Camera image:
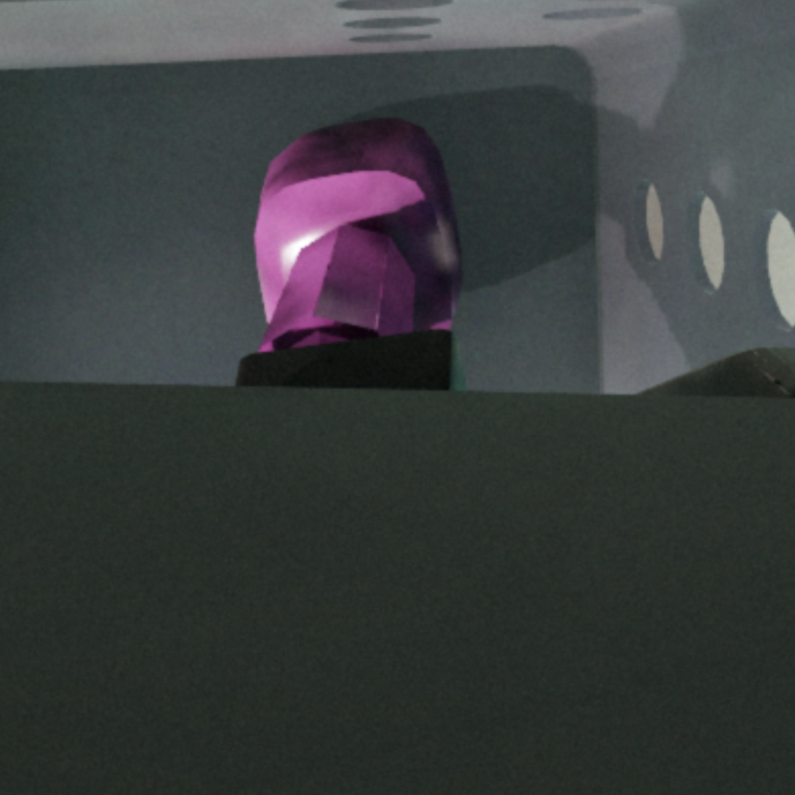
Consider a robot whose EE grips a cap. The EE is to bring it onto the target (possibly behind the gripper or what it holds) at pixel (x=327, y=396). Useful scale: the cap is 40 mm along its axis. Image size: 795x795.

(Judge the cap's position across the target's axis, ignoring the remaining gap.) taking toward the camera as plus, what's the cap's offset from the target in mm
-2 mm

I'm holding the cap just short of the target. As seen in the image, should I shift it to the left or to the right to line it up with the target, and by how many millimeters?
To the left, 4 mm

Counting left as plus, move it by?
4 mm

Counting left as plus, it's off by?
-4 mm

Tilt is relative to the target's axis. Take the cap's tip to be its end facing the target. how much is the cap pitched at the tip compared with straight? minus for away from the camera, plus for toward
+9°
